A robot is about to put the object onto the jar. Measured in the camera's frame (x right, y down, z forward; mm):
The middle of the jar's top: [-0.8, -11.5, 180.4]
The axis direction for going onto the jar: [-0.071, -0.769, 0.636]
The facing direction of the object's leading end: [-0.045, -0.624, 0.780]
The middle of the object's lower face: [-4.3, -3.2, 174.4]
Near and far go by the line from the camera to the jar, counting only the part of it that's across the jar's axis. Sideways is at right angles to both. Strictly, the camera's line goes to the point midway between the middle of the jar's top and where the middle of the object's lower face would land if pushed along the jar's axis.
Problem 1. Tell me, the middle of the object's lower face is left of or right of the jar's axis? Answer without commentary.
left
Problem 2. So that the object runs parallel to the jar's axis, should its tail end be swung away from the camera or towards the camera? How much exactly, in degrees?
away, 12°
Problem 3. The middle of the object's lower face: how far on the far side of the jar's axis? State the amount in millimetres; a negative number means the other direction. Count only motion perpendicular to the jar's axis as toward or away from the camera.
0.5
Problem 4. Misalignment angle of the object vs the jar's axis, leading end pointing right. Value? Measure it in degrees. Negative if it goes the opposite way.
1
